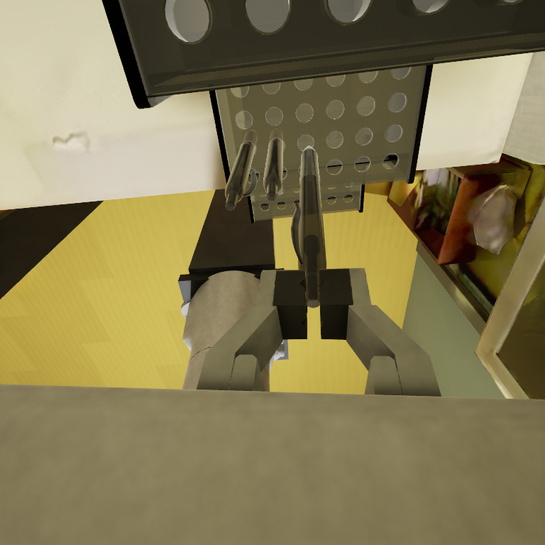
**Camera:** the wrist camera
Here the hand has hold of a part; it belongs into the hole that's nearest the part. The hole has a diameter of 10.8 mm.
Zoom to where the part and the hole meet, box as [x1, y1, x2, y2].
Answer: [250, 90, 350, 190]
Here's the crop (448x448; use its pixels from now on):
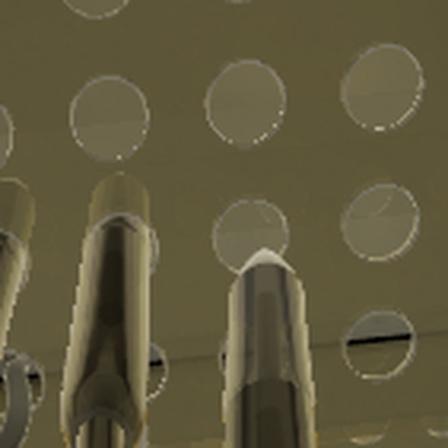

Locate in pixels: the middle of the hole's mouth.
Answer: (251, 238)

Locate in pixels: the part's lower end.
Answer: (265, 260)

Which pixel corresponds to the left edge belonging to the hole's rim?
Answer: (216, 239)

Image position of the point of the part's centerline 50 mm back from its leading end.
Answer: (269, 403)

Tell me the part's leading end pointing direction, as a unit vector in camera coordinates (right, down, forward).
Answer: [0.08, -0.64, 0.76]

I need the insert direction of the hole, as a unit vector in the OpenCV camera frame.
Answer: [-0.02, -0.57, 0.82]

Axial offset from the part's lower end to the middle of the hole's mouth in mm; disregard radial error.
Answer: Unclear from nearly end-on: about 10 to 36 mm. A look from the side would help.

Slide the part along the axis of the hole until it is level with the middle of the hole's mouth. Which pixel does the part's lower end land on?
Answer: (253, 233)

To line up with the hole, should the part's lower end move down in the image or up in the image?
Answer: Down

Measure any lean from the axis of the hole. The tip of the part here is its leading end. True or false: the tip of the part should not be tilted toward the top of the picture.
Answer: True

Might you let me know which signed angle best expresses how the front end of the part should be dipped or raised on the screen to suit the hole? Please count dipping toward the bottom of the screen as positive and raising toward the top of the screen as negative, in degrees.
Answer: +5.0°

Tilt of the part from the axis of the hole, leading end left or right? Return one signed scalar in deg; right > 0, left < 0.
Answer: +5.7

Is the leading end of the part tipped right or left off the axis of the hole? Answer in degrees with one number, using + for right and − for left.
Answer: +5.7
